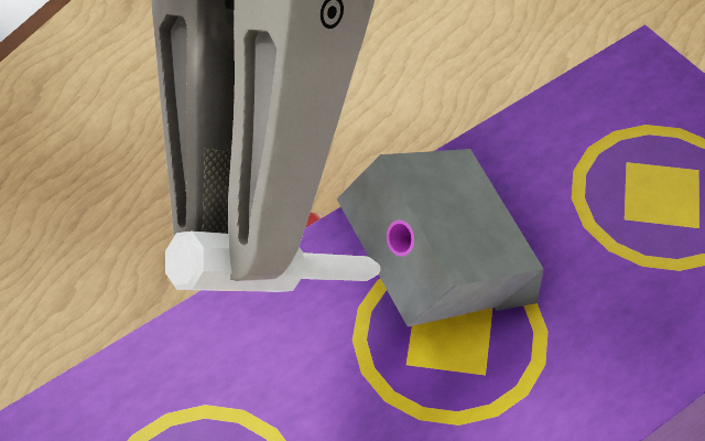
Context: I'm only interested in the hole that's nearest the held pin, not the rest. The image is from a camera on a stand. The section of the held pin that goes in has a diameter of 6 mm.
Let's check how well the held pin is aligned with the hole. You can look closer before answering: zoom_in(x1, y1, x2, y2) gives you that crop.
zoom_in(260, 160, 460, 360)
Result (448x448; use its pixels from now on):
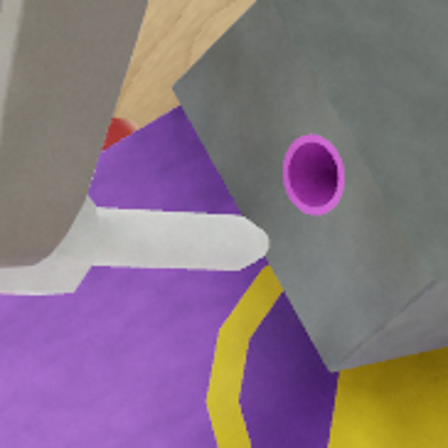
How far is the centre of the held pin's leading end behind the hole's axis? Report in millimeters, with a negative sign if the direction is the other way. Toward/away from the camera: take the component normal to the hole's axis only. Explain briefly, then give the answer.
Leading end at [259, 243], hole at [313, 174]
Gap along the axis ≈ 13.8 mm
Pushed straight in, it lands at [339, 230]
Its miss has a component of 17.6 px toward the viewer
Scale that way ≈ 6.57 px/mm
Offset = 17.6 / 6.57 = 2.7 mm
Answer: -2.7
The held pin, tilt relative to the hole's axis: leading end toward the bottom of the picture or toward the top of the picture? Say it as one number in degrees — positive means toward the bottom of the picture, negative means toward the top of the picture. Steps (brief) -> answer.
Leading end at [259, 243]
20 mm back along its center line: [136, 238]
If it were straight, that would be at [133, 264]
The difference has a component of 25.5 px toward the top of the picture
At about 9.48 px/mm, that's 25.5 / 9.48 = 2.7 mm
Its back end leans asin(2.7 / 20) = 8° that way, so its leading end points toward the bottom of the picture
Answer: 8
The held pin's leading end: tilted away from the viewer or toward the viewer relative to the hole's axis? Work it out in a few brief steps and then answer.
If it were straight, the held pin would be seen about 42° from end-on
It's seen about 40° from end-on
Its back end leans 42 - 40 = 2° toward the viewer, so its leading end points away from the viewer
Answer: Away
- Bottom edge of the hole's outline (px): [318, 207]
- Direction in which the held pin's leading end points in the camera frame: [0.66, 0.06, 0.75]
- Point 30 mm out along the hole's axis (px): [131, 200]
